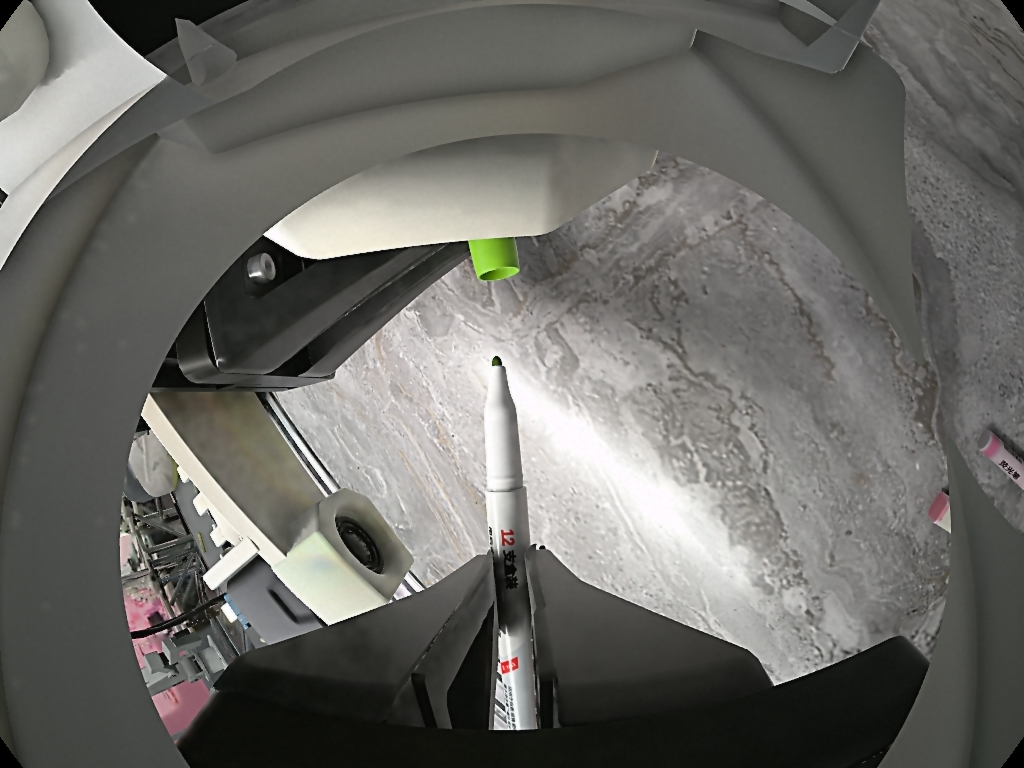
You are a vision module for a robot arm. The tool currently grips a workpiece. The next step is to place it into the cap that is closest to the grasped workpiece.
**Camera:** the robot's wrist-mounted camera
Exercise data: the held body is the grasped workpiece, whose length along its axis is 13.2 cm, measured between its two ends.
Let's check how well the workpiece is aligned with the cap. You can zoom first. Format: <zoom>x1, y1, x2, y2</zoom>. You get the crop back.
<zoom>300, 180, 620, 500</zoom>
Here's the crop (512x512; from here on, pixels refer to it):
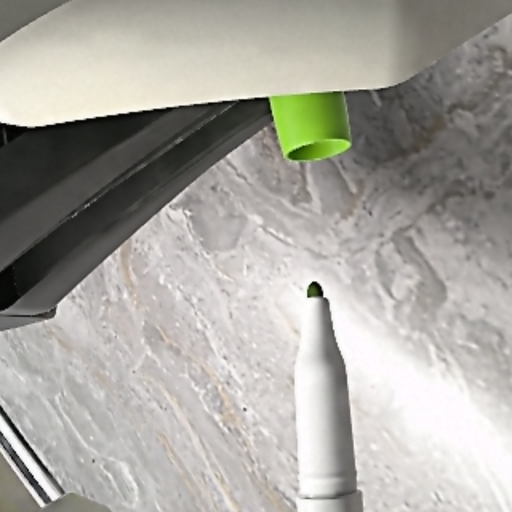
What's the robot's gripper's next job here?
Tilt the workpiece's rear end 7° to the right and 4° further from the camera, pivoting on its leading end. Shift the workpiece 4.6 mm to the right. Then guide it straight in.
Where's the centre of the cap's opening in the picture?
[317, 150]
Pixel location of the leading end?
[314, 281]
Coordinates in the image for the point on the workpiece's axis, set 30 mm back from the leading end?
[328, 477]
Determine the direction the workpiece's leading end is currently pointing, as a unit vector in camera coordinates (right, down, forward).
[-0.07, -0.99, 0.10]
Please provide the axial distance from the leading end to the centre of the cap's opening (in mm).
20.2 mm
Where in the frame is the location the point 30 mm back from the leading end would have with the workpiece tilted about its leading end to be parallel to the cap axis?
[352, 472]
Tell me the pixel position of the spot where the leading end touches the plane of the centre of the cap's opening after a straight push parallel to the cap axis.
[289, 155]
